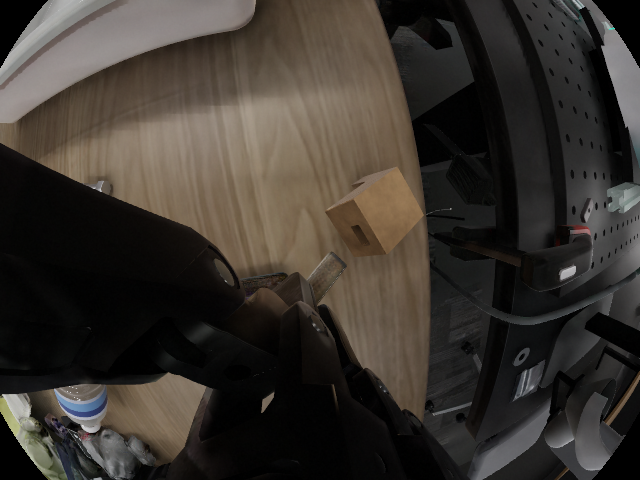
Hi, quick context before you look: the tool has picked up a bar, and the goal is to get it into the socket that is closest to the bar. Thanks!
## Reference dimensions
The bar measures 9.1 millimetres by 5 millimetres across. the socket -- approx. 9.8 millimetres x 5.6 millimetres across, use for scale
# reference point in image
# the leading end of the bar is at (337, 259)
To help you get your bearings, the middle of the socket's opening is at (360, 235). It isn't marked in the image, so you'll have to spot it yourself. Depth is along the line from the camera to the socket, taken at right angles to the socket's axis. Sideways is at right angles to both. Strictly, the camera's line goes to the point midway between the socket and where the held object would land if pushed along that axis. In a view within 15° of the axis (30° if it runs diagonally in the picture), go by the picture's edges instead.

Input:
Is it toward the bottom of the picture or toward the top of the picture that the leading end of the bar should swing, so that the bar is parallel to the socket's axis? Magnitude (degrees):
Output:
down, 9°
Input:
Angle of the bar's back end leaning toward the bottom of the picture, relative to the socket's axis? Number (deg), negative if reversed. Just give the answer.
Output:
9
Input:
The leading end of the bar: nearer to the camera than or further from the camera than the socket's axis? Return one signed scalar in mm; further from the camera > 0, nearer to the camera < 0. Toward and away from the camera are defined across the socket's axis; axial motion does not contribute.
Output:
9.5
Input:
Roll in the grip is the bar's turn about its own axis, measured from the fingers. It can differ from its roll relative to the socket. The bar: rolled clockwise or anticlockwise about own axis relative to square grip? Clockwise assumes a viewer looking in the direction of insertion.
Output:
anticlockwise
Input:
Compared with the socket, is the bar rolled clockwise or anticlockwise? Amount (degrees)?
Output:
anticlockwise, 12°
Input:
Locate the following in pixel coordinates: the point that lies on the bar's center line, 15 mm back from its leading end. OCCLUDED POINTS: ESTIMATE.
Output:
(316, 286)
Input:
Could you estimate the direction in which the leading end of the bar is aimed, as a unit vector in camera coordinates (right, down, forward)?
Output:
[0.59, -0.67, 0.45]
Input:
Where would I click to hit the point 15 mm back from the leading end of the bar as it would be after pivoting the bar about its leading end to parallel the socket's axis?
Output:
(311, 282)
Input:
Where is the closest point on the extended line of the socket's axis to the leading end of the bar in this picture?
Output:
(344, 250)
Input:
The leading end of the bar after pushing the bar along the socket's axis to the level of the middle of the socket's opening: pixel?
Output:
(353, 245)
